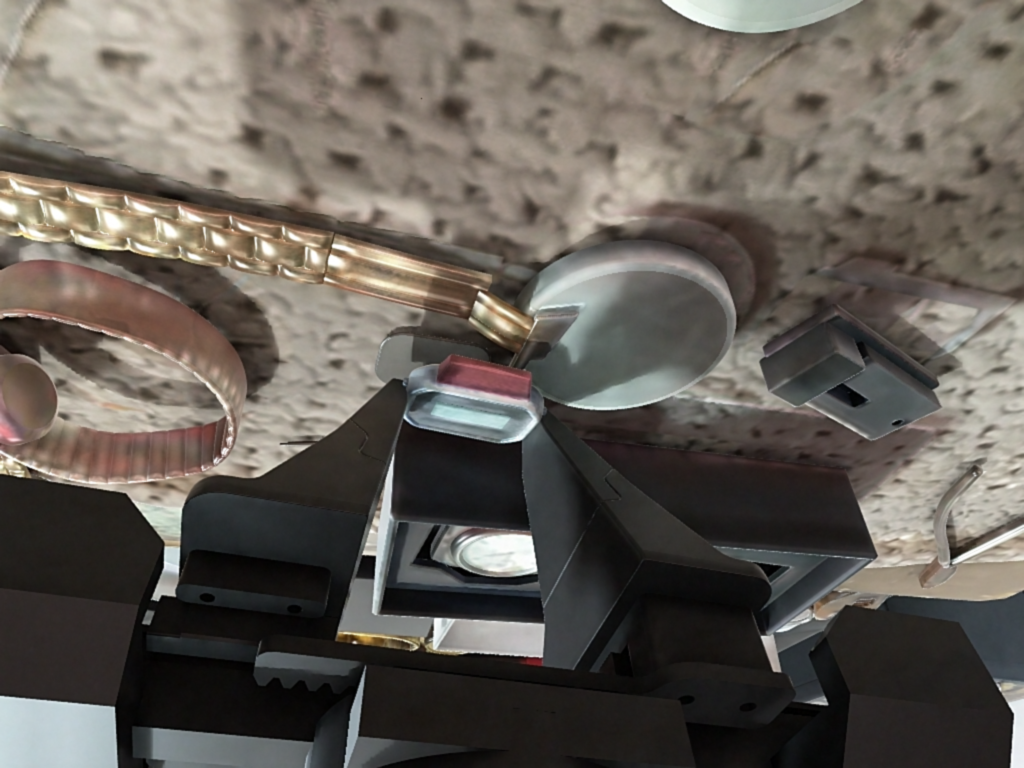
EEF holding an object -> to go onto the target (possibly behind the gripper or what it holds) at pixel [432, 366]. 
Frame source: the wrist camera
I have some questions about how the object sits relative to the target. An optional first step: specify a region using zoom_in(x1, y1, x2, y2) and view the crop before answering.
zoom_in(320, 200, 660, 540)
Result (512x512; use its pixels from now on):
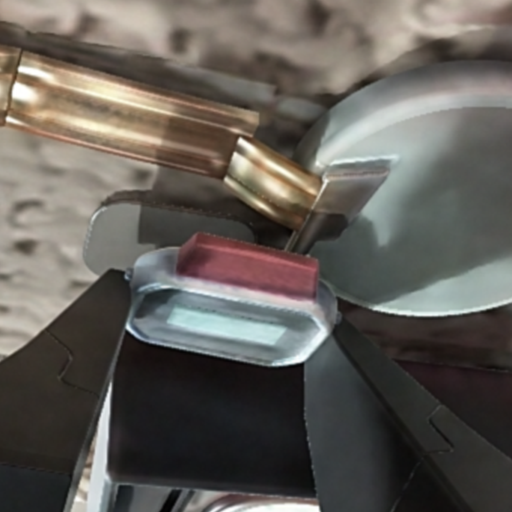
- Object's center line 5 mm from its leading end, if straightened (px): (230, 313)

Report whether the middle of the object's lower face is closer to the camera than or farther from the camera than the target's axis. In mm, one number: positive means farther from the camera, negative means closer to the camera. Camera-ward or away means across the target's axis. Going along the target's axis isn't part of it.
-2

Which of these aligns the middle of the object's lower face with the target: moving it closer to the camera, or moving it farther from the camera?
Farther
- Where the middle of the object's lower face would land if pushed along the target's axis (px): (229, 244)
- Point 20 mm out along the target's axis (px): (167, 342)

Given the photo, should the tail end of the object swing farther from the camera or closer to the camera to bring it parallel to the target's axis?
Closer

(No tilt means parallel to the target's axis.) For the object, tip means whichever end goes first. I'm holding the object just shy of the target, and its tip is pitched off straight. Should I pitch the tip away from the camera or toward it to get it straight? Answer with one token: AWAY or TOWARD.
AWAY
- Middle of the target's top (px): (169, 250)
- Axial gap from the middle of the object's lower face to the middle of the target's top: 10 mm
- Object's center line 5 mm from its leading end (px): (226, 316)
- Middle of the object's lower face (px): (230, 289)

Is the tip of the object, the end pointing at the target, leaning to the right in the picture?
Yes

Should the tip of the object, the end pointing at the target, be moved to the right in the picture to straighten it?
No
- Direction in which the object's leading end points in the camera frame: [0.09, -0.89, 0.44]
